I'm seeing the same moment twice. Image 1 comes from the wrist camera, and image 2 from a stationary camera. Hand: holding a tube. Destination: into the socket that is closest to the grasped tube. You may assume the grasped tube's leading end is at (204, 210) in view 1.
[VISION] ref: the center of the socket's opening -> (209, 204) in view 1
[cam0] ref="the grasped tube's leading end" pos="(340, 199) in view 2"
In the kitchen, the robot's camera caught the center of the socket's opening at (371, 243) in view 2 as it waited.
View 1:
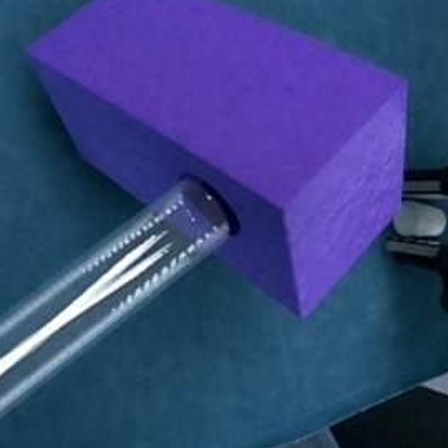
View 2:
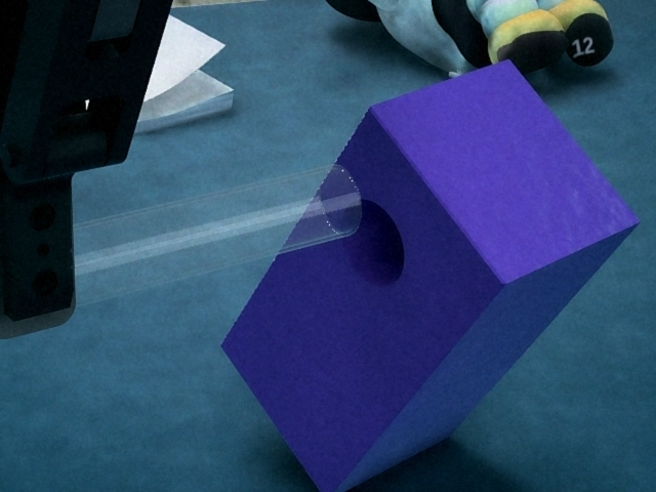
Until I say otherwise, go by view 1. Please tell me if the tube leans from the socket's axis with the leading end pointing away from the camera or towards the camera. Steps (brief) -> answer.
If it were straight, the tube would be seen about 72° from end-on
It's seen about 67° from end-on
Its rear end leans 72 - 67 = 5° towards the camera, so its leading end points away from the camera
=> Away

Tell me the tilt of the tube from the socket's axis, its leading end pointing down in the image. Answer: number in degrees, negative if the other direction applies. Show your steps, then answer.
Leading end at (204, 210)
50 mm back along its center line: (54, 324)
If it were straight, that would be at (66, 340)
The difference has a component of 19.2 px up in the image
At about 4.02 px/mm, that's 19.2 / 4.02 = 4.8 mm
Its rear end leans asin(4.8 / 50) = 6° that way, so its leading end points down in the image
=> 6

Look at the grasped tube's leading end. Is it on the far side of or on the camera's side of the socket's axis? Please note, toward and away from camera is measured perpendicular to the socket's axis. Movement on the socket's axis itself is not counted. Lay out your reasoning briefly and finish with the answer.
View 1: leading end at (204, 210), socket at (209, 204)
View 2: leading end at (340, 199), socket at (371, 243)
Let g be the gap along the axis, d the offset away from view 1's camera, and s the offset downward in view 1
s ≈ 0.3 mm
In view 1 it looks 2.1 mm out along the axis: 0.95 g + 0.32 d = 2.1
In view 2 it looks -14.0 mm across the axis (down is positive): 0.98 d + 0.22 s = -14.0
Solving: g = 7.0 mm, d = -14.4 mm
=> Camera's side
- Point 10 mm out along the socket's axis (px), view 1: (185, 226)
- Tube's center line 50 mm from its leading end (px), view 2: (179, 239)
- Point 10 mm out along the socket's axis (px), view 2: (344, 254)
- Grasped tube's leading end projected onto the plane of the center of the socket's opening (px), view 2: (359, 192)
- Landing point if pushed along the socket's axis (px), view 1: (222, 193)
